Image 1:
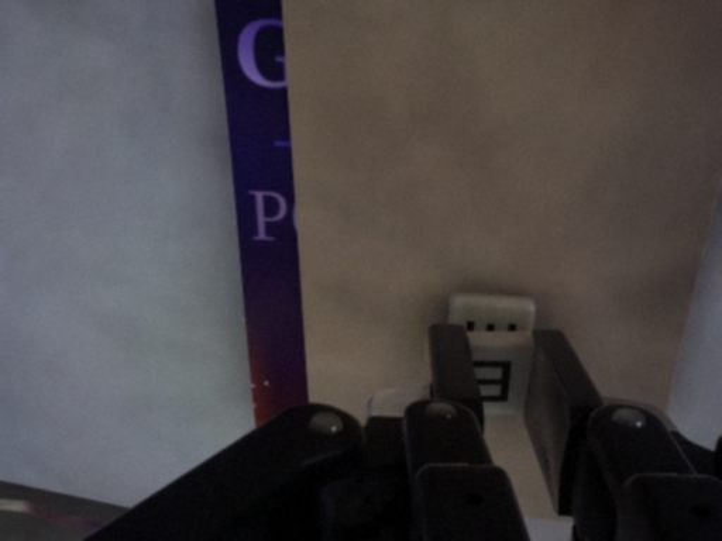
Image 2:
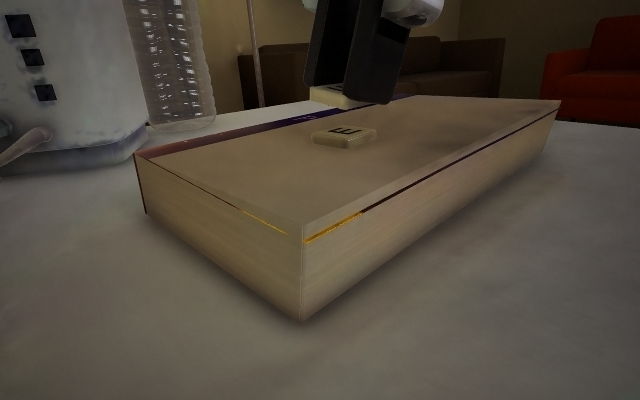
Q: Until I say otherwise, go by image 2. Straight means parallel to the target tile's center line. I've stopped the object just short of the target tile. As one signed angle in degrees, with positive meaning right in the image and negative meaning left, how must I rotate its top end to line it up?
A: -6°

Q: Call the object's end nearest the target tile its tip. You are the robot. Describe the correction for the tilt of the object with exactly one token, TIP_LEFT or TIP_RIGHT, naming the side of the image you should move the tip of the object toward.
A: TIP_RIGHT

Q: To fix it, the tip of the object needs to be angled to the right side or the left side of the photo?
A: It needs to be angled to the right side.

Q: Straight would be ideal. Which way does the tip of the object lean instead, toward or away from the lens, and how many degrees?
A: Away from the lens, 6°

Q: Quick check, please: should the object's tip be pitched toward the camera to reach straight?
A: Yes

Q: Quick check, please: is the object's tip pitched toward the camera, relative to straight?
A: No
